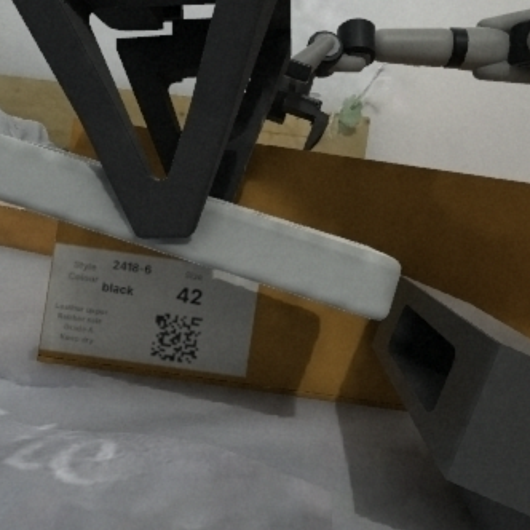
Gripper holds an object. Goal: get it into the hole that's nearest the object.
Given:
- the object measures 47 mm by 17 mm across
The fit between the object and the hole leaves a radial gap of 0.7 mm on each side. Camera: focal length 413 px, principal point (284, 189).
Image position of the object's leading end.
(379, 280)
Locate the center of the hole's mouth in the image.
(415, 349)
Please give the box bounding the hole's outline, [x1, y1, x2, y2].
[386, 302, 458, 417]
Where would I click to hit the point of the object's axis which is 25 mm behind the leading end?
(303, 255)
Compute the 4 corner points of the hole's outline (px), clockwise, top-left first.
(405, 302), (458, 350), (430, 417), (386, 348)
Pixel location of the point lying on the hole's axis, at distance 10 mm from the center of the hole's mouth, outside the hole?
(385, 336)
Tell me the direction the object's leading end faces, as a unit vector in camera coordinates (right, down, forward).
[0.95, 0.30, -0.02]
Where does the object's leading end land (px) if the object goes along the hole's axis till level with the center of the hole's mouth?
(434, 303)
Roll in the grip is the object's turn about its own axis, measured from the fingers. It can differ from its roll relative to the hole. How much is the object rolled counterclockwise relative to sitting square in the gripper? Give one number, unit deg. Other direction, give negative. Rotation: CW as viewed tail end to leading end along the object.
2
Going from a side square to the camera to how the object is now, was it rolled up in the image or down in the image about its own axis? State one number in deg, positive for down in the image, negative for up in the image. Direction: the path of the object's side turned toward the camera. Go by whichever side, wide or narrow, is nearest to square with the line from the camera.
5
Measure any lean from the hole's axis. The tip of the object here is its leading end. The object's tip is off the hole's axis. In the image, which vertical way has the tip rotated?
Up
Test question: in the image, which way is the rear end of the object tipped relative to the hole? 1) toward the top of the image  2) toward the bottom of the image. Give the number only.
2
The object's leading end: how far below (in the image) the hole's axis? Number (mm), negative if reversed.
-15.3
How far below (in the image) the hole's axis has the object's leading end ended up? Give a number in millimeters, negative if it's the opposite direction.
-15.3
